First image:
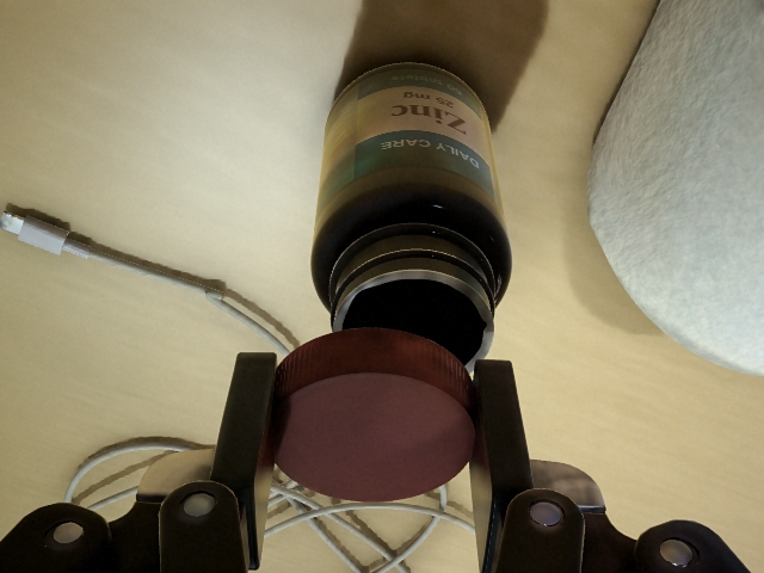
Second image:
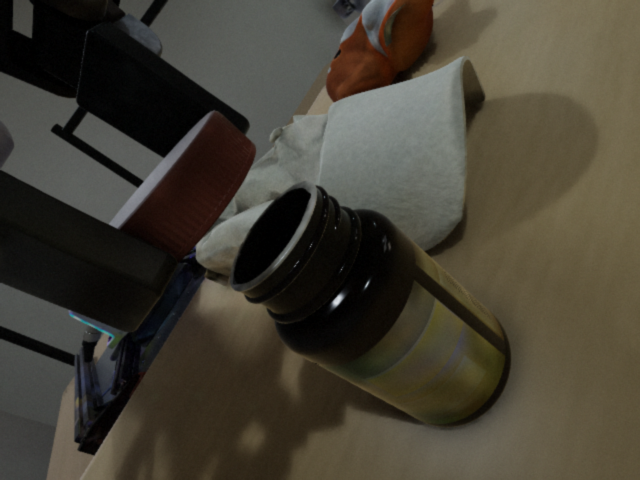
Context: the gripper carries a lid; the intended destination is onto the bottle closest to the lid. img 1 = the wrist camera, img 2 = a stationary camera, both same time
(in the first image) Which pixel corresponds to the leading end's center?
x=371, y=399
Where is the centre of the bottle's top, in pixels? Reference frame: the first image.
x=413, y=335
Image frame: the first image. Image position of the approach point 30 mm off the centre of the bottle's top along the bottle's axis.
x=416, y=440
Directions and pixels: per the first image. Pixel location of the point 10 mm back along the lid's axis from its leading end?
x=370, y=439
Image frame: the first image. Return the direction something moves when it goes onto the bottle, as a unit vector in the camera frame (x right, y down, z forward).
[0.01, -0.63, 0.78]
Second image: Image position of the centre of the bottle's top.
x=269, y=232
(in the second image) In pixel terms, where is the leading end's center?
x=194, y=212
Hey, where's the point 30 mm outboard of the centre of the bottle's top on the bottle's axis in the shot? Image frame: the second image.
x=167, y=159
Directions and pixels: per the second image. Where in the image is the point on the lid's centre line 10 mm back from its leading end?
x=154, y=183
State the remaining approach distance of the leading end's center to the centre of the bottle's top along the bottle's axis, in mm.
19.3 mm
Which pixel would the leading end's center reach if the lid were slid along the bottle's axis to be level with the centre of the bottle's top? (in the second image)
x=261, y=257
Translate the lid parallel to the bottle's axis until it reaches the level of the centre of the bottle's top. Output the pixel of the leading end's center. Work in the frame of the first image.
x=372, y=334
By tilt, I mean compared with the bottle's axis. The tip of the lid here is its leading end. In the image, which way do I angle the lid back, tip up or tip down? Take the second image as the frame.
Tip up
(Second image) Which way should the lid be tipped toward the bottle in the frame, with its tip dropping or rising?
rising
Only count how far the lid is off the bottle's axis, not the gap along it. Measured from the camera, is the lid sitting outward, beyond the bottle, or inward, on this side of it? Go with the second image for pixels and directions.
Inward
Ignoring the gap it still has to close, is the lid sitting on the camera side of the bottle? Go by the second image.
Yes
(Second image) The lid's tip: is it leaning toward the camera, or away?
away
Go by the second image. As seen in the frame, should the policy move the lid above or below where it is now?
Above
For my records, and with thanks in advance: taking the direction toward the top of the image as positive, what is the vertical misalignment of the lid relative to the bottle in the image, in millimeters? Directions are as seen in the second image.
-6.5 mm
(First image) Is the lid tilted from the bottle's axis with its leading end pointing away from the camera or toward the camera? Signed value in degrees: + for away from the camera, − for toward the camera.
-4
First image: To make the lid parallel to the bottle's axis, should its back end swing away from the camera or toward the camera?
Toward
